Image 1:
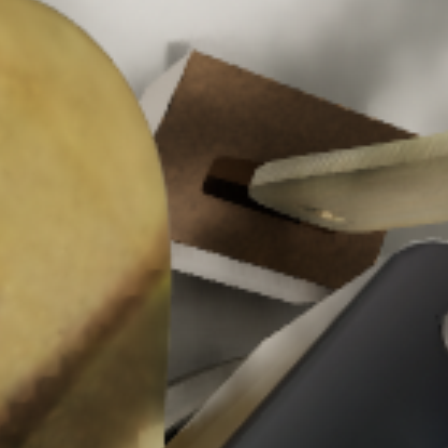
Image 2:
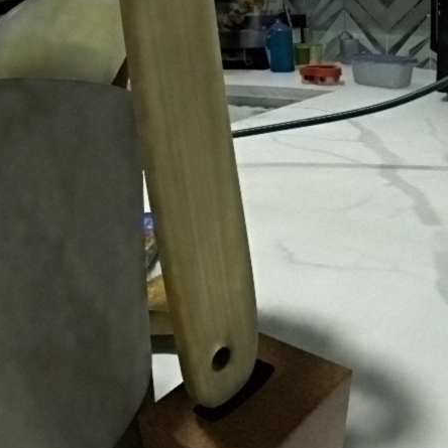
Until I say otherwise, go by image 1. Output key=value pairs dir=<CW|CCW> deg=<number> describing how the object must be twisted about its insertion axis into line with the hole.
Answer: dir=CCW deg=3

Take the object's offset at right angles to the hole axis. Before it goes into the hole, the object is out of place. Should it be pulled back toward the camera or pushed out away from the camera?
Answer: Pulled back

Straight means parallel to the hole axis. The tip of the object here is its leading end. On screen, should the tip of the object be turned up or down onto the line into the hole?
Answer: down

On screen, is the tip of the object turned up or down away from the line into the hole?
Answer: up

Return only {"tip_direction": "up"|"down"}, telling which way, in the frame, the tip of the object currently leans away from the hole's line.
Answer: {"tip_direction": "up"}

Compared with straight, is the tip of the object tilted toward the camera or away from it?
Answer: The tip is tilted 3° toward the camera.

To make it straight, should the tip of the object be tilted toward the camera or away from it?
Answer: The tip should be tilted 3° away from the camera.

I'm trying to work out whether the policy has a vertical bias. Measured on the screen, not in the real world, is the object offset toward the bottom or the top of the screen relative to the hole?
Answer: Bottom

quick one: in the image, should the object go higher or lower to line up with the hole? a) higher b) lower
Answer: a
